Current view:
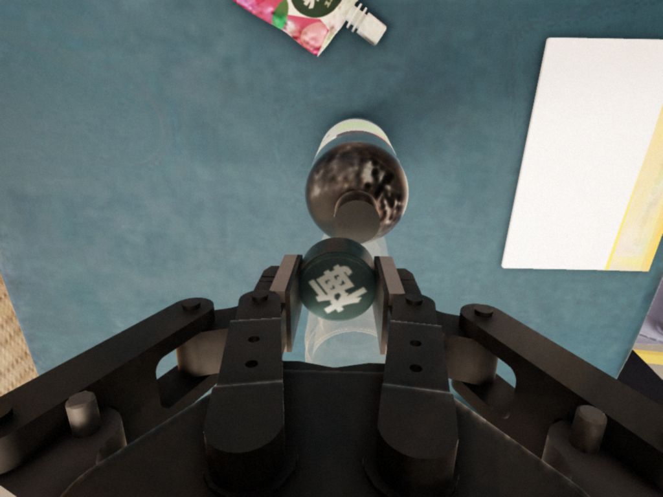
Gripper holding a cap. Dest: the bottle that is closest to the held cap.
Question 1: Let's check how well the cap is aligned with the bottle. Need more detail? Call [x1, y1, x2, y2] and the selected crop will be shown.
[240, 170, 430, 360]
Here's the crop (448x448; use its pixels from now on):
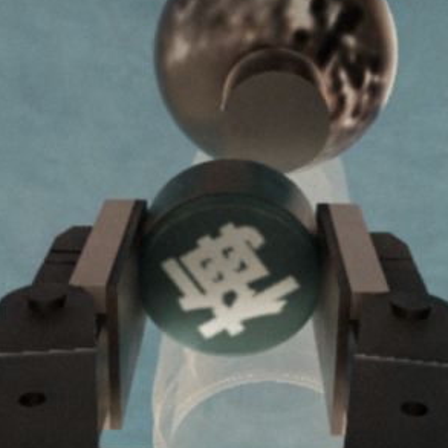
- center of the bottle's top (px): [275, 123]
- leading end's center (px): [231, 237]
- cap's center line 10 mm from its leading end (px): [230, 266]
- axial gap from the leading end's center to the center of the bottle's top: 5.0 cm
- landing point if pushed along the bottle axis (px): [238, 130]
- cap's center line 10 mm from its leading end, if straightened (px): [229, 266]
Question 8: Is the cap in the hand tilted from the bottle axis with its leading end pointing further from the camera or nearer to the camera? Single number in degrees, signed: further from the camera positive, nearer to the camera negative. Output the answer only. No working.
0
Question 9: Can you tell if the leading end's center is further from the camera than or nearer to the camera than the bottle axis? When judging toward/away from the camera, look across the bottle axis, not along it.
further
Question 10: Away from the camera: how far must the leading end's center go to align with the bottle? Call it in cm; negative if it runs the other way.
-0.2
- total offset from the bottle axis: 0.8 cm
